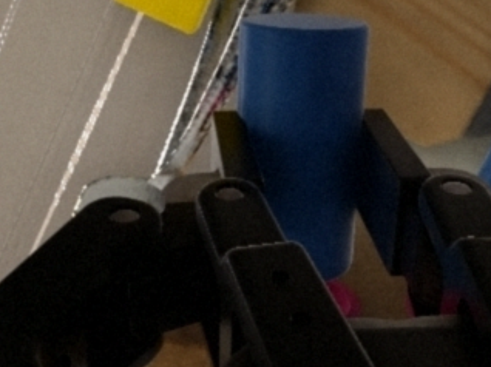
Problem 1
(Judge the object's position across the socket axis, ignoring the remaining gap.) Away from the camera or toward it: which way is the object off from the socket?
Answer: toward

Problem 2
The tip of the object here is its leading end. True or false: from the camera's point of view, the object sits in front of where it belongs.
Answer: True
